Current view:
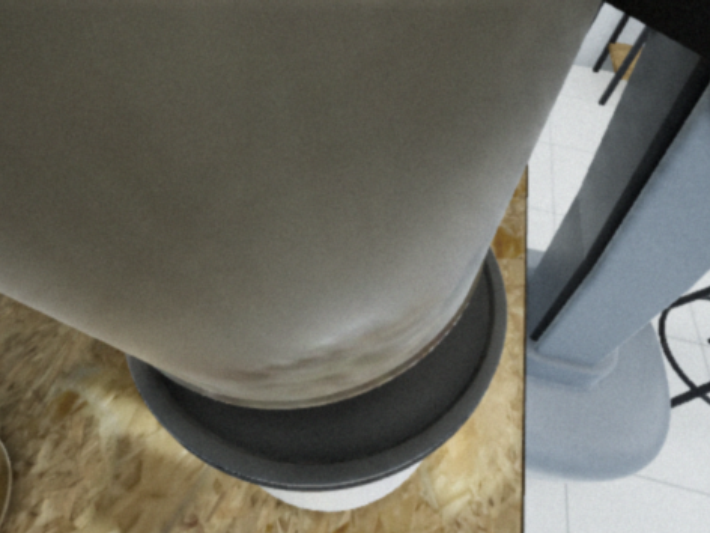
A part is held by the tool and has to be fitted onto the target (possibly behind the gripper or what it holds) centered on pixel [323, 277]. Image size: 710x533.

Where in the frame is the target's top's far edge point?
(309, 164)

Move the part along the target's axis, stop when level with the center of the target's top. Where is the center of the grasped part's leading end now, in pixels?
(305, 257)

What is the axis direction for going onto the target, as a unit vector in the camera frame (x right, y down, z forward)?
[-0.06, 0.53, 0.85]

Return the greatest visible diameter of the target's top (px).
351 px

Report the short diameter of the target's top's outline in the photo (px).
296 px

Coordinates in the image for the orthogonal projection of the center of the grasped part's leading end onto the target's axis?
(320, 241)

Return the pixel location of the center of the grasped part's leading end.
(300, 220)

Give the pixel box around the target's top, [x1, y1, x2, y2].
[142, 165, 491, 462]

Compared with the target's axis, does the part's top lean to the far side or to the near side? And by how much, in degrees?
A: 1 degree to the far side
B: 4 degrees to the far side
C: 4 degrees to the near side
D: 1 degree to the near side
C

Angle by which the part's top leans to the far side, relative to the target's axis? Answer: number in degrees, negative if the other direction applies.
-4

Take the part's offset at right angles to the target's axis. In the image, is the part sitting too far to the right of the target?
No

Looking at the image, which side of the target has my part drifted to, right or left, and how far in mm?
Left, 5.1 mm

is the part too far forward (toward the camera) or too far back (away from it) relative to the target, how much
too far back, 8.5 mm

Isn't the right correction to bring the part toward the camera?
Yes

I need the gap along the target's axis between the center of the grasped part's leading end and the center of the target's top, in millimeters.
17.9 mm

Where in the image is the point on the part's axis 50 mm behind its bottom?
(239, 35)

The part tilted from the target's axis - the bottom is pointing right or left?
right

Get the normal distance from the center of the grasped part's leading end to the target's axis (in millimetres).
9.9 mm
